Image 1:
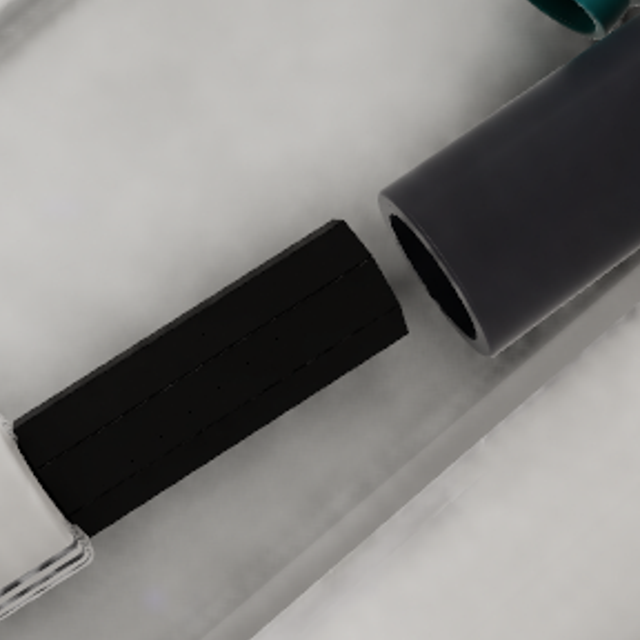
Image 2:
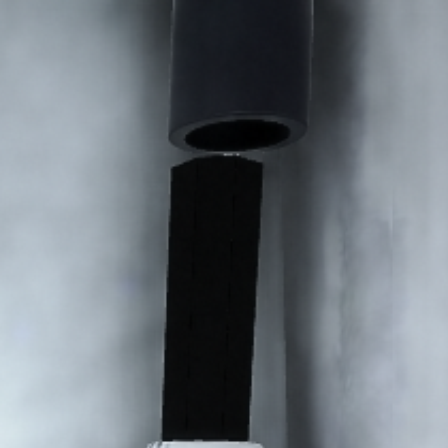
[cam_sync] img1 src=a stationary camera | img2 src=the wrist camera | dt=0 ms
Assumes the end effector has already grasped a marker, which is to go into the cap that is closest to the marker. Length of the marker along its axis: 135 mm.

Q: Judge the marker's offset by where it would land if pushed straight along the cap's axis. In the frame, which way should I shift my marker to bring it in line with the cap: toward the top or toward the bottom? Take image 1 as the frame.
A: bottom
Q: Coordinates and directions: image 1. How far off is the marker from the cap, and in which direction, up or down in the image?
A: 3.7 mm up
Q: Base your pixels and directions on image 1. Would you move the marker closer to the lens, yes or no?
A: No
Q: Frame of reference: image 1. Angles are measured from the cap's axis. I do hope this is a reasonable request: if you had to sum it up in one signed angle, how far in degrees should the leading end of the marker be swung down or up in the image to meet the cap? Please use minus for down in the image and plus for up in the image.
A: +3°
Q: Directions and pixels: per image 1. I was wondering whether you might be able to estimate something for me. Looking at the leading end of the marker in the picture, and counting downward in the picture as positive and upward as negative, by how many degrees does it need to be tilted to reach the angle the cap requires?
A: -3°
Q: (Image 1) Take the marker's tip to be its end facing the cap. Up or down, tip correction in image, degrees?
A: Up 3°
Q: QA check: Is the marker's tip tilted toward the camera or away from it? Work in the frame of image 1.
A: The tip is tilted 3° away from the camera.
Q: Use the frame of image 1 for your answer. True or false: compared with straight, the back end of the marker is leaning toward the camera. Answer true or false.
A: true
